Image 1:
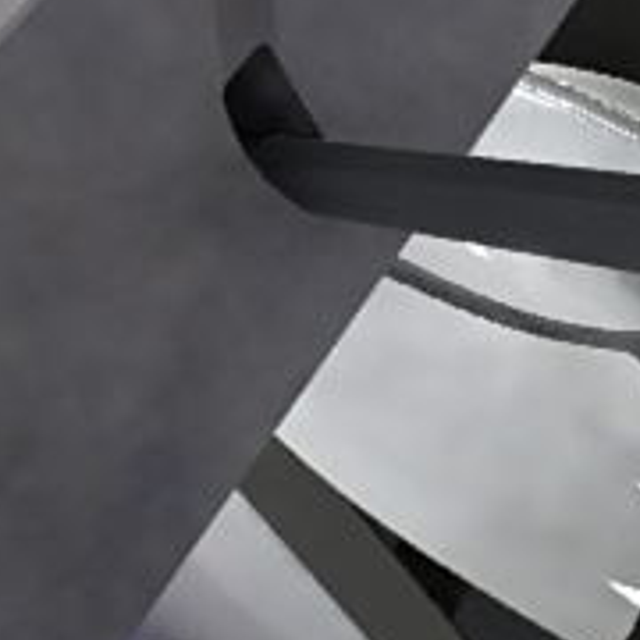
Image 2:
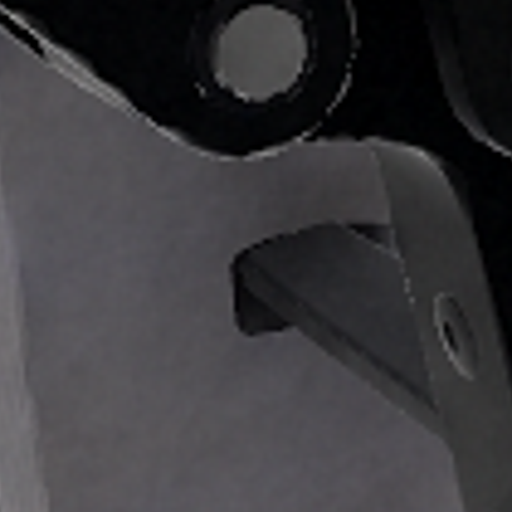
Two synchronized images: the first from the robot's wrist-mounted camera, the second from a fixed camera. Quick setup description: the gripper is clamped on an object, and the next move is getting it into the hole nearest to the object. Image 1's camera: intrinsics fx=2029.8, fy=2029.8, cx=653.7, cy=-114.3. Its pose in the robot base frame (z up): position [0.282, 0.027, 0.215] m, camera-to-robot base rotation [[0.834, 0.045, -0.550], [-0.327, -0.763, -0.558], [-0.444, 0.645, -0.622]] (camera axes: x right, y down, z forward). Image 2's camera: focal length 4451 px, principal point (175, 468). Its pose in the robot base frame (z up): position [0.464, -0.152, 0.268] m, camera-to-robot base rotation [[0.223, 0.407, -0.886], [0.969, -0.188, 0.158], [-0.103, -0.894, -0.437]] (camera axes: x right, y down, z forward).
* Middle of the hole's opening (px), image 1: (271, 122)
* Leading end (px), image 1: (281, 174)
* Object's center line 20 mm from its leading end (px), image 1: (425, 196)
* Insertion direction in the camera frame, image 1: [-0.83, -0.04, 0.55]
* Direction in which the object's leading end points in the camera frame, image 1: [-0.74, 0.00, 0.68]
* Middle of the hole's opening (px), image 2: (319, 274)
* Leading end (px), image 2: (287, 250)
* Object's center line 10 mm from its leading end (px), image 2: (335, 283)
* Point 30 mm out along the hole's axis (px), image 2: (423, 426)
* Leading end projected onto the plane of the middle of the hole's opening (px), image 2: (280, 240)
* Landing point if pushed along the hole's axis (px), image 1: (263, 171)
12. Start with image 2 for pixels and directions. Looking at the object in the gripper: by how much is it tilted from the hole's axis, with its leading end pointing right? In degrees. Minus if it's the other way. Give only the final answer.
-7
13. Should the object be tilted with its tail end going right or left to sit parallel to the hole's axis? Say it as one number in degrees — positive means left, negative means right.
7
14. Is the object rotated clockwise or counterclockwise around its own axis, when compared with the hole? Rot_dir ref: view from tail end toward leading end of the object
Counterclockwise
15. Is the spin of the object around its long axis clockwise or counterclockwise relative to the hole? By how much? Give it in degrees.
9° counterclockwise
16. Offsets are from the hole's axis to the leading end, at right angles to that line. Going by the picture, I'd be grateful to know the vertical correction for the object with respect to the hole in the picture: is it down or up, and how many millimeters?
Down, 3.2 mm
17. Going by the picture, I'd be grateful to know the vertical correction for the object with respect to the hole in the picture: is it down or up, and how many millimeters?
Down, 3.2 mm
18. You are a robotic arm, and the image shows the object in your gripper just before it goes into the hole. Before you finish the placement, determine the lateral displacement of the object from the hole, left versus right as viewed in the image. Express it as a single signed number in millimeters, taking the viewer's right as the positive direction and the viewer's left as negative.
-3.2 mm
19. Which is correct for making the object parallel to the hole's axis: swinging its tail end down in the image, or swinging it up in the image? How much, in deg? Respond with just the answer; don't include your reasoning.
6° down
